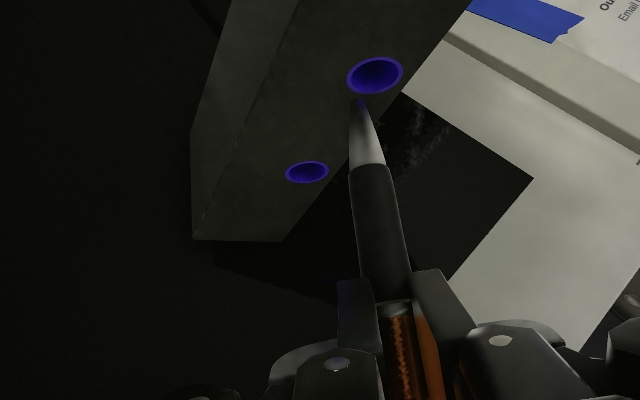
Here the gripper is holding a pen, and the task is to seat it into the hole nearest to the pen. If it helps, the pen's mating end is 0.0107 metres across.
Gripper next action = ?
Tilt the pen's tail end 6 deg nearer to the camera, pivoting on its leading end. Shift the pen 6 mm to the right. Then guide it straight in.
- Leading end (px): (357, 102)
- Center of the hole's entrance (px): (374, 76)
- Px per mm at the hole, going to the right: 4.0
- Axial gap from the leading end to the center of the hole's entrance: 7 mm
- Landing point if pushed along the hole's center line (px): (353, 81)
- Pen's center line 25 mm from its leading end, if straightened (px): (373, 190)
